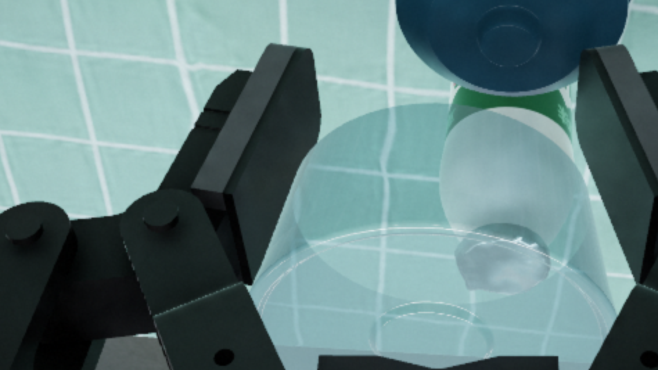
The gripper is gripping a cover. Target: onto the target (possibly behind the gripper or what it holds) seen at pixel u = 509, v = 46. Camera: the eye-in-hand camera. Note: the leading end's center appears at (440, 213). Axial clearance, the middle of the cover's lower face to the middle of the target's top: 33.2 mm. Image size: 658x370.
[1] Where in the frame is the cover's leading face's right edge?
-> (590, 222)
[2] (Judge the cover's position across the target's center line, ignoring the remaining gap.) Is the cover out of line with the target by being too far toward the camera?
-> No
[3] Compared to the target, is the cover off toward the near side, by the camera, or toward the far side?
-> Toward the far side, 8 mm.
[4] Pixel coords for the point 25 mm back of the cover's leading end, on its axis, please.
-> (431, 343)
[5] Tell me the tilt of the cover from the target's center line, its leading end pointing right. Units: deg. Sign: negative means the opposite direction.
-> -1
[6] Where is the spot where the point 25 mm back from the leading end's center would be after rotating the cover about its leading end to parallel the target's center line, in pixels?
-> (427, 344)
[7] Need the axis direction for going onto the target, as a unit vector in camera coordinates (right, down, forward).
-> [0.06, -0.70, 0.71]
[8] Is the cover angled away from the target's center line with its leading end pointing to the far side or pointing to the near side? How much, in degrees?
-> Far side, 1 degree
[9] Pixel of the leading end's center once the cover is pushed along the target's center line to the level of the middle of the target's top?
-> (454, 76)
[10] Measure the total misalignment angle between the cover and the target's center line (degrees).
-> 1 degree
